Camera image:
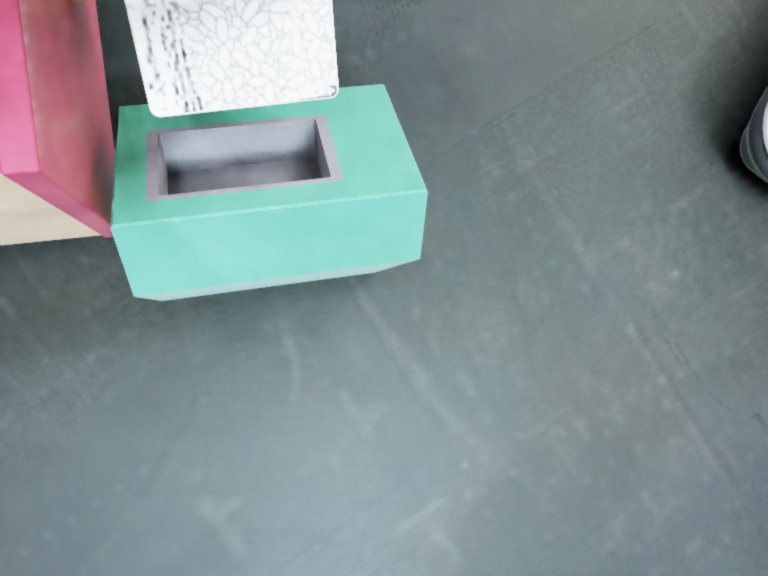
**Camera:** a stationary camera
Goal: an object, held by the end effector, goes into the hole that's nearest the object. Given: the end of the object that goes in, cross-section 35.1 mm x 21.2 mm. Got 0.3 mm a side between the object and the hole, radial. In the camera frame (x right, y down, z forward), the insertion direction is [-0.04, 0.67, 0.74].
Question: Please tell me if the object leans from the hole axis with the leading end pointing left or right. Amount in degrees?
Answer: Right, 2°

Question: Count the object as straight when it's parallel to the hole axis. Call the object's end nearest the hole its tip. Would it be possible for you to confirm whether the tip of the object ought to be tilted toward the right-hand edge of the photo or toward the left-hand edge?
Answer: It ought to be tilted toward the left-hand edge.

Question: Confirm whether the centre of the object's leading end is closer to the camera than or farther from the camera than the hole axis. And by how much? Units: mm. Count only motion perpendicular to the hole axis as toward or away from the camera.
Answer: Closer, 4 mm

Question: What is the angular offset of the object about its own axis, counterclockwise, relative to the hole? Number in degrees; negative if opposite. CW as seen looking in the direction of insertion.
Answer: 1

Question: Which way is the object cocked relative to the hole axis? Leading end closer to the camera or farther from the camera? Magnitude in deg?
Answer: Closer, 21°

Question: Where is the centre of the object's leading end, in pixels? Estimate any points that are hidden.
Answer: (245, 97)

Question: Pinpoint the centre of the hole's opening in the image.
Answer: (242, 154)

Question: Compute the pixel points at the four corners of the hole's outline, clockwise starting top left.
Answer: (157, 133), (315, 118), (331, 177), (158, 195)

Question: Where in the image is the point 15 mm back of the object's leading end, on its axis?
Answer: (232, 16)

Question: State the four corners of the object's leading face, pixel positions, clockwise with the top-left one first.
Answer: (158, 96), (323, 78), (340, 98), (151, 119)

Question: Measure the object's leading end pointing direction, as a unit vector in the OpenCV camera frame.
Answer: [0.06, 0.88, 0.47]

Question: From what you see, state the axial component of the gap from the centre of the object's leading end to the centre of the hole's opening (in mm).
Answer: 16 mm

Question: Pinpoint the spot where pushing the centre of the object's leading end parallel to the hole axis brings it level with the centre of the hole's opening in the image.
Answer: (253, 163)

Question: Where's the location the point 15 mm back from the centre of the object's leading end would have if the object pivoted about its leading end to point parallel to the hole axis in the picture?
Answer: (236, 25)

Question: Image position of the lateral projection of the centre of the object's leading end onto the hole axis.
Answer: (233, 88)
